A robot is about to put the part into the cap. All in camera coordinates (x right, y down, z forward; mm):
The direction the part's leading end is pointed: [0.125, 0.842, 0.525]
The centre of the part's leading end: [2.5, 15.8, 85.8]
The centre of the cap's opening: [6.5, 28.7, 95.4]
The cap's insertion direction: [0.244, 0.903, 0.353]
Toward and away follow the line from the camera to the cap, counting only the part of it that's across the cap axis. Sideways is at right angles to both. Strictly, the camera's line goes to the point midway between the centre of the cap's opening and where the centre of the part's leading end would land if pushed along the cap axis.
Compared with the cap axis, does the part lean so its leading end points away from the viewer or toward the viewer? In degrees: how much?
11.3 deg away
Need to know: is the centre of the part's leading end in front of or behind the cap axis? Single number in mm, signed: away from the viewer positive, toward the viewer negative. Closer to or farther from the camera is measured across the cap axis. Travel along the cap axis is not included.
-4.2
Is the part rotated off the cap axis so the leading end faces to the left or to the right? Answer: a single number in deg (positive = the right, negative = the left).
-5.4
